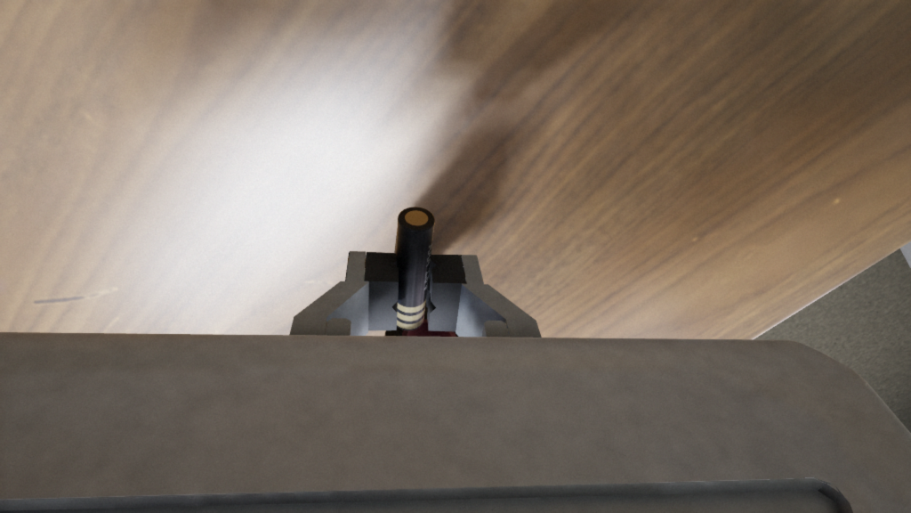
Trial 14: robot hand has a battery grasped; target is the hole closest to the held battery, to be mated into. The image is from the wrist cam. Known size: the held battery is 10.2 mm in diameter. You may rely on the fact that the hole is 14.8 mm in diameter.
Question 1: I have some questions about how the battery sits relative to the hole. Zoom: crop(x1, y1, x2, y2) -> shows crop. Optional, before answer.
crop(300, 200, 500, 400)
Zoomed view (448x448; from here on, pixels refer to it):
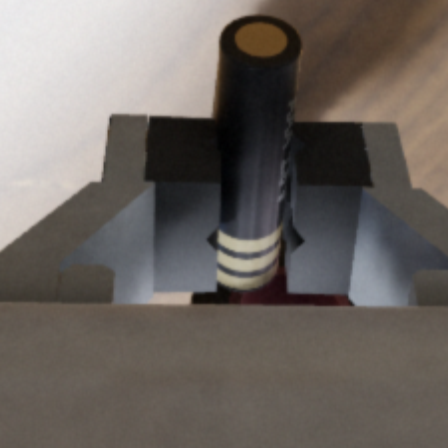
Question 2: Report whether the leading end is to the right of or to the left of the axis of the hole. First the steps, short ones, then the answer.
Leading end at (242, 270), hole at (290, 308)
Gap along the axis ≈ 2.8 mm
Pushed straight in, it lands at (240, 284)
Its miss has a component of 53.7 px to the left
Scale that way ≈ 6.78 px/mm
Offset = 53.7 / 6.78 = 7.9 mm
Answer: Left
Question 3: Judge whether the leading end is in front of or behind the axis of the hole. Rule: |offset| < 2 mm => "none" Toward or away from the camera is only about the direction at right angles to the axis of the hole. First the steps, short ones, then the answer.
Leading end at (242, 270), hole at (290, 308)
Gap along the axis ≈ 2.8 mm
Pushed straight in, it lands at (240, 284)
Its miss has a component of 15.6 px away from the viewer
Scale that way ≈ 4.59 px/mm
Offset = 15.6 / 4.59 = 3.4 mm
Answer: Behind
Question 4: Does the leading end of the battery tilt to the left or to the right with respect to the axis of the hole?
Right
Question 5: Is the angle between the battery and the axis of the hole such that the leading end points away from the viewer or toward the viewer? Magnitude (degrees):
10° away
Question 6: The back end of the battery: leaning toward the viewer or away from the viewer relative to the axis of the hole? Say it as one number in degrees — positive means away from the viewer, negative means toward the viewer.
-10
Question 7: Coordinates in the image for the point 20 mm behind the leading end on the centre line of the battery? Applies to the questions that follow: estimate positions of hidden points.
(249, 177)
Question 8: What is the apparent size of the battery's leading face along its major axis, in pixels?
69
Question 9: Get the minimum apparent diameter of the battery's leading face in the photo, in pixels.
54
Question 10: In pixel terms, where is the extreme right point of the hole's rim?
(340, 316)
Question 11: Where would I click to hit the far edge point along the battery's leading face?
(247, 244)
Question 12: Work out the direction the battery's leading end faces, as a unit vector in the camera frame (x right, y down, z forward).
[-0.11, 0.71, 0.69]
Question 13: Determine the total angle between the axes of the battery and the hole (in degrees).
10
